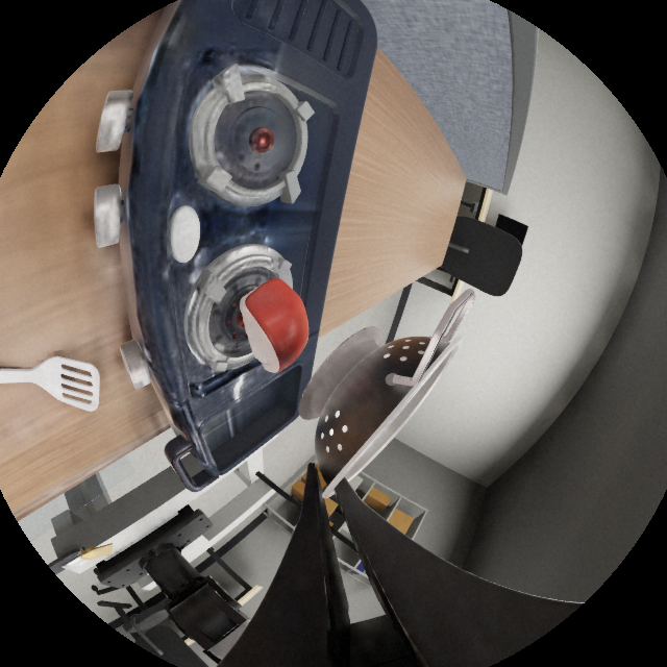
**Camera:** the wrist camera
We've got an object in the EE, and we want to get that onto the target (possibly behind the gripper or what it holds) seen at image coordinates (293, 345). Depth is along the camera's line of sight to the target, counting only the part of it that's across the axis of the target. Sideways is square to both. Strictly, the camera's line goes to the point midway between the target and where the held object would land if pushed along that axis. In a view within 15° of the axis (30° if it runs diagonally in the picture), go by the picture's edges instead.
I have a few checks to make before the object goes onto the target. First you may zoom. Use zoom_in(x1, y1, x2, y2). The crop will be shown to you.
zoom_in(200, 280, 420, 500)
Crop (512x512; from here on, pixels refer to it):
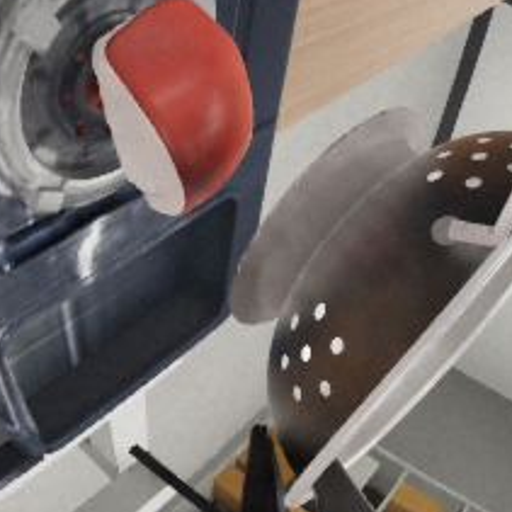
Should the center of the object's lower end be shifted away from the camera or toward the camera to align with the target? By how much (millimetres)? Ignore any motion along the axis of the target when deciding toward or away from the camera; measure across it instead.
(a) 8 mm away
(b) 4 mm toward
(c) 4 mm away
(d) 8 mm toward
d
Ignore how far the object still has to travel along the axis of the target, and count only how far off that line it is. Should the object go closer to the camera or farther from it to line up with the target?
Closer
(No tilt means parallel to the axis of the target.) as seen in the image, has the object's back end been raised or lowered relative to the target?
it's been lowered.
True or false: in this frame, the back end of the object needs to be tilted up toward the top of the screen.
True
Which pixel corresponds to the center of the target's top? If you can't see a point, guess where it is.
(217, 151)
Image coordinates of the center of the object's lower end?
(332, 221)
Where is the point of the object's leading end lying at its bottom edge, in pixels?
(246, 321)
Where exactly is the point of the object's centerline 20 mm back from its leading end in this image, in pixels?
(400, 278)
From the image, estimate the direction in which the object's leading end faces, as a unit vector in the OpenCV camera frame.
[-0.70, -0.55, 0.46]
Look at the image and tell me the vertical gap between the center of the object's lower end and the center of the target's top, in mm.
30
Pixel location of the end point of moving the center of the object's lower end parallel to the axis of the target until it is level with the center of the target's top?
(232, 160)
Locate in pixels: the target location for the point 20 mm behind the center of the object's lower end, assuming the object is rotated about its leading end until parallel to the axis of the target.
(409, 266)
